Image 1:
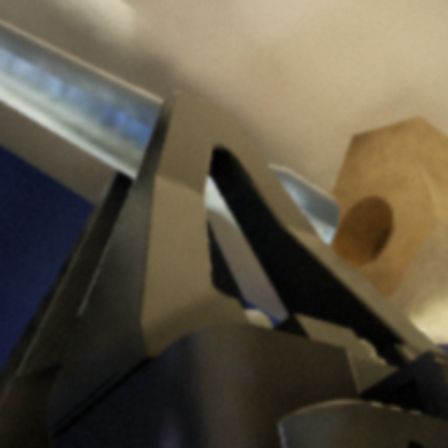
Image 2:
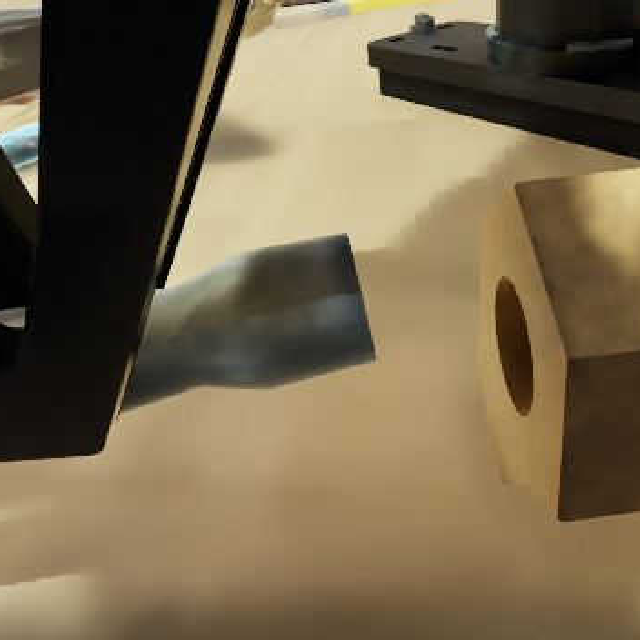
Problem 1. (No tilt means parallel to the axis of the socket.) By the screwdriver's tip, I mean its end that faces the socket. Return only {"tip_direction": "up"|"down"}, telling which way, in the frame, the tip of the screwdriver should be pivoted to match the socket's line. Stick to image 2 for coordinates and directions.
{"tip_direction": "down"}

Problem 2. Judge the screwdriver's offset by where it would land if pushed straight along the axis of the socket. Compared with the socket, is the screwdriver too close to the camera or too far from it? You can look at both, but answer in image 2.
Too close

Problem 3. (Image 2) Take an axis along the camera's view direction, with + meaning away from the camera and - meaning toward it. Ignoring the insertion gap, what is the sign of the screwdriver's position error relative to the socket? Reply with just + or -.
-

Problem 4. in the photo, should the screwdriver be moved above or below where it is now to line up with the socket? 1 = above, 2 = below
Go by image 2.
2
